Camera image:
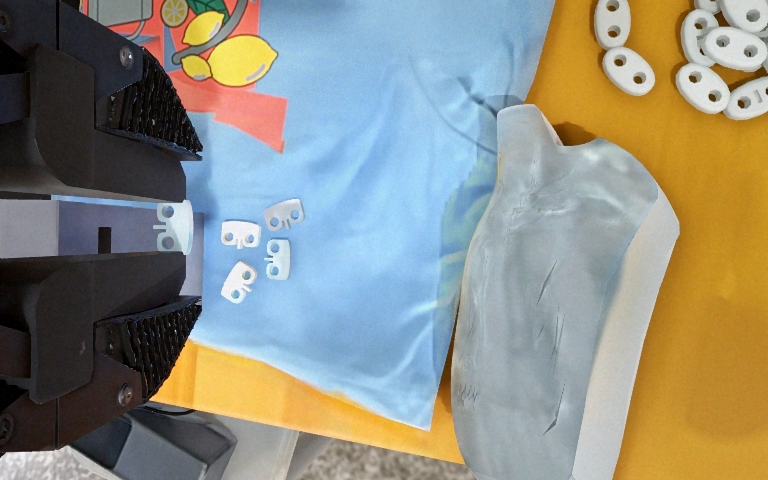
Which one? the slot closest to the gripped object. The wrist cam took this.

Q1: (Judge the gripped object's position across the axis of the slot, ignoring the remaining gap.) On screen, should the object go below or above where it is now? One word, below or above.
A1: below
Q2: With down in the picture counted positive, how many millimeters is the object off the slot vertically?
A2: -10.9 mm
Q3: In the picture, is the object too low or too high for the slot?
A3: It's too high in the picture.
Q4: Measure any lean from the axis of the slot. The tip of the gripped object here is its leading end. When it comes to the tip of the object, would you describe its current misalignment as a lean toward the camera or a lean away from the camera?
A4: Toward
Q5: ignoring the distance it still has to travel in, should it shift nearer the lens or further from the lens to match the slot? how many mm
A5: further from the lens, 7.7 mm
